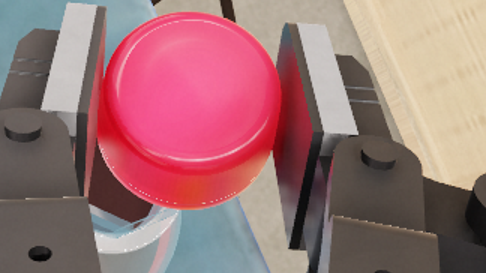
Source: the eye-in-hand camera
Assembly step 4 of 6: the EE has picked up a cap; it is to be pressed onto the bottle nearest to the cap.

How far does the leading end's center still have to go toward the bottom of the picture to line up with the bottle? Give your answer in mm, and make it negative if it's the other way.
+5
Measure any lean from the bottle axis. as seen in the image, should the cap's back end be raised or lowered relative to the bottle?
it should be lowered.
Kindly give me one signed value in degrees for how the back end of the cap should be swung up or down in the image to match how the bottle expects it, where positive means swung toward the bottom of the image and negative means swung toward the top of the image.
+10°
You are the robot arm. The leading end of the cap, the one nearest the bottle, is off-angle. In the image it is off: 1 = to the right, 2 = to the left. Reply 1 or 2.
1
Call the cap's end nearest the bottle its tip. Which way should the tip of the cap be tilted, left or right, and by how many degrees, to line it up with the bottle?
Left, 12 degrees
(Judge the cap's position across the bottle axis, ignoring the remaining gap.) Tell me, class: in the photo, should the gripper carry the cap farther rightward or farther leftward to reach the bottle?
It should carry it farther leftward.
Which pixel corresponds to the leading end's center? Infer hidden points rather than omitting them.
[185, 126]
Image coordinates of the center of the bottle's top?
[131, 160]
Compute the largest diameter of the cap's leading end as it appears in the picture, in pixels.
177 px
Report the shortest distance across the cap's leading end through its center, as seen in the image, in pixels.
162 px
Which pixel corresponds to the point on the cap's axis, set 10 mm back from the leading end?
[190, 103]
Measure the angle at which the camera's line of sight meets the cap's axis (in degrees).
23 degrees
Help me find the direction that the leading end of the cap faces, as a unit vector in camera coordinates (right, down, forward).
[-0.09, 0.37, 0.92]
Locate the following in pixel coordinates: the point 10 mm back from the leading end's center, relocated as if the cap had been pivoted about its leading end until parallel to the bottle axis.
[202, 114]
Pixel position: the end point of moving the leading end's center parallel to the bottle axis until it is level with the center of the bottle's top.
[169, 137]
